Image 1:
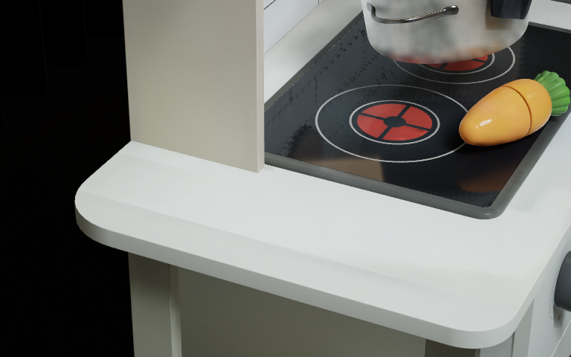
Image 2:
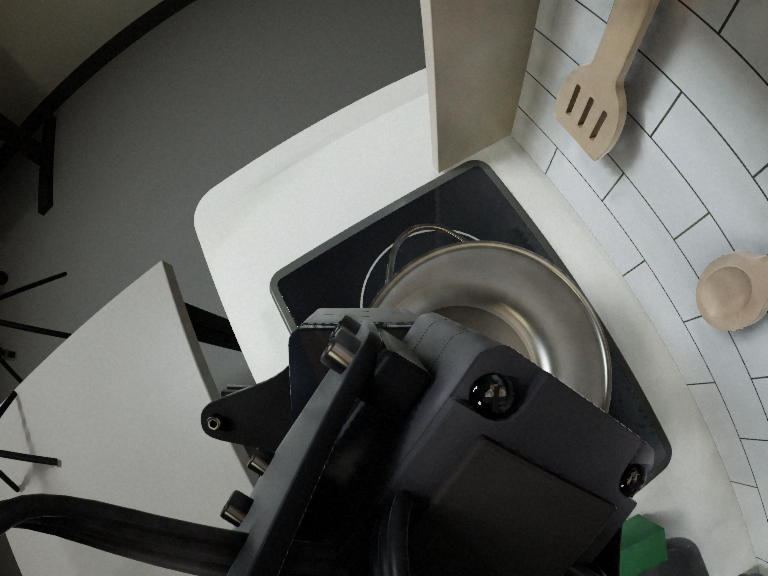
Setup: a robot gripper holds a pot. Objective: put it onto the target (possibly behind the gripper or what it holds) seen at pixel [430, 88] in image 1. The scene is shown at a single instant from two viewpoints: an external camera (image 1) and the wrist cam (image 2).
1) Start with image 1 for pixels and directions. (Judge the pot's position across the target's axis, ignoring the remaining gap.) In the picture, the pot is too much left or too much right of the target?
Too much right

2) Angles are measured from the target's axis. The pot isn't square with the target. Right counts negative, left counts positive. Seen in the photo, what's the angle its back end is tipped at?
9°

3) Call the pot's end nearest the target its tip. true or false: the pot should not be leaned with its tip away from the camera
false

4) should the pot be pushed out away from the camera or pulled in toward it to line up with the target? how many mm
pushed out away from the camera, 6.6 mm
